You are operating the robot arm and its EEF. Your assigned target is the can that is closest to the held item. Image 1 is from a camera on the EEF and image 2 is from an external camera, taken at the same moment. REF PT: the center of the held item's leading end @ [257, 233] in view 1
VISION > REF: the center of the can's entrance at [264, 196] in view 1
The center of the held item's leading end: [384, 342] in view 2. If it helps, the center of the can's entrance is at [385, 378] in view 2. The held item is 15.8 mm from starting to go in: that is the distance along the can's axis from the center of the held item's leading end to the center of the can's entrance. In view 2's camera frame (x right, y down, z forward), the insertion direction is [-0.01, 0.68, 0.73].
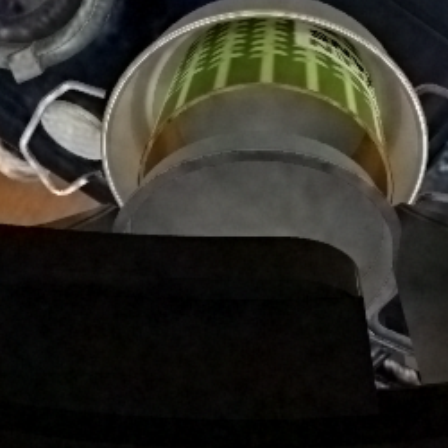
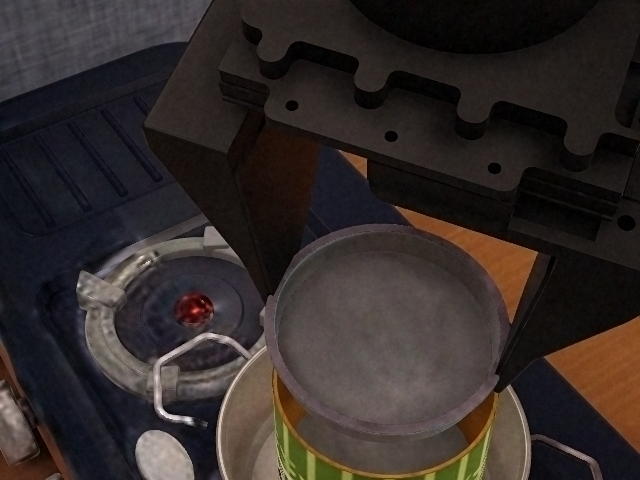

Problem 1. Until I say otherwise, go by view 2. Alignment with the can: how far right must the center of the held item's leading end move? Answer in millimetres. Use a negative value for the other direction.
+1.1
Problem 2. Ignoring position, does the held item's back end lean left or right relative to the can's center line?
Right
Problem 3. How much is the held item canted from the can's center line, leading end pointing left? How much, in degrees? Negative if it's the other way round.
+2
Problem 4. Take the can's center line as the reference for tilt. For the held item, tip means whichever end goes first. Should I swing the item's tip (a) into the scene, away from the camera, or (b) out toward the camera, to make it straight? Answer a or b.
b
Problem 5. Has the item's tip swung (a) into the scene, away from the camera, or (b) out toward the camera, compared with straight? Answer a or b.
a
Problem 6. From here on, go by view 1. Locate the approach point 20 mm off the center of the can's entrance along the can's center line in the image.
[261, 244]
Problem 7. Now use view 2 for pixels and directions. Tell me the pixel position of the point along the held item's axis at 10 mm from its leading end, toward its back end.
[387, 323]
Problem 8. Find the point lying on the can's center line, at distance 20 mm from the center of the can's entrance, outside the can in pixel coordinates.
[389, 334]
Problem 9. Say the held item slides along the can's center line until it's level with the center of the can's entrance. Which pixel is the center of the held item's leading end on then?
[381, 377]
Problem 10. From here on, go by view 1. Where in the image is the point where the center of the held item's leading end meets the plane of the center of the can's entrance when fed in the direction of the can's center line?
[260, 196]
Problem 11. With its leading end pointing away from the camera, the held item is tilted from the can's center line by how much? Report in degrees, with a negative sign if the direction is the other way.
-5
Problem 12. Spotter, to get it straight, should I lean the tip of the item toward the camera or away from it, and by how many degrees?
Away from the camera, 5°
